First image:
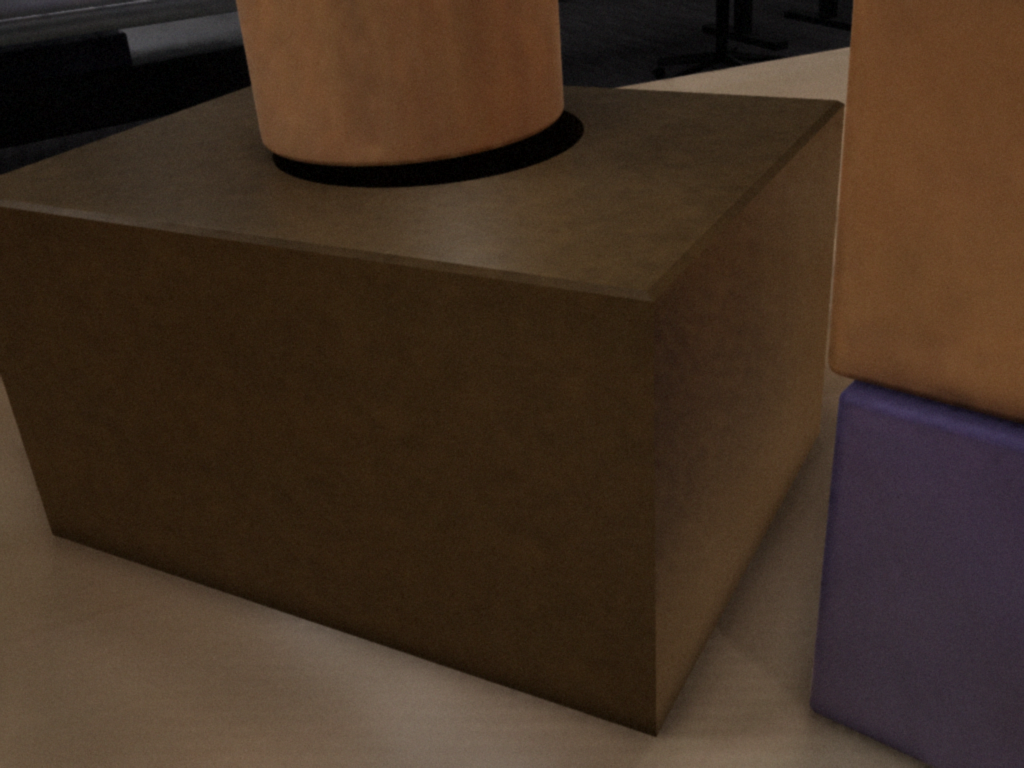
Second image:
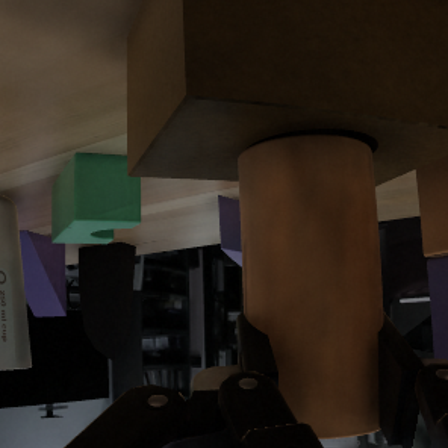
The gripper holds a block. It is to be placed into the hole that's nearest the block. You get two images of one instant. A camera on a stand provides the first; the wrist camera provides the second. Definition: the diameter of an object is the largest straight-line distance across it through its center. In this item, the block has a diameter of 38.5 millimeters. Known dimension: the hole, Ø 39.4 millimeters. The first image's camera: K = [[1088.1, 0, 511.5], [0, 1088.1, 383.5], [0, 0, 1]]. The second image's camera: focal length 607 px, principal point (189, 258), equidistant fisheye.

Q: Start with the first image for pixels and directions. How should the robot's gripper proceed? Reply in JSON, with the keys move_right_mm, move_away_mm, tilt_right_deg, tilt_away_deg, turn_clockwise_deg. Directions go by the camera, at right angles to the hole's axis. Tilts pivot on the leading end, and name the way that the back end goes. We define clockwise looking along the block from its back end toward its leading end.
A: {"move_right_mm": 1.7, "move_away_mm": -2.0, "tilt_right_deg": 1, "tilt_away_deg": 0, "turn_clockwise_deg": 0}
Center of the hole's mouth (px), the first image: (429, 137)
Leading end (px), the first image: (414, 122)
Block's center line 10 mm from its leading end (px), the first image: (404, 41)
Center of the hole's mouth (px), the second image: (310, 151)
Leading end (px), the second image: (304, 155)
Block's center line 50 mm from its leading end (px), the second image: (314, 334)
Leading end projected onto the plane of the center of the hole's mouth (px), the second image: (304, 150)
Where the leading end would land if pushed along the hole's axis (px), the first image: (415, 134)
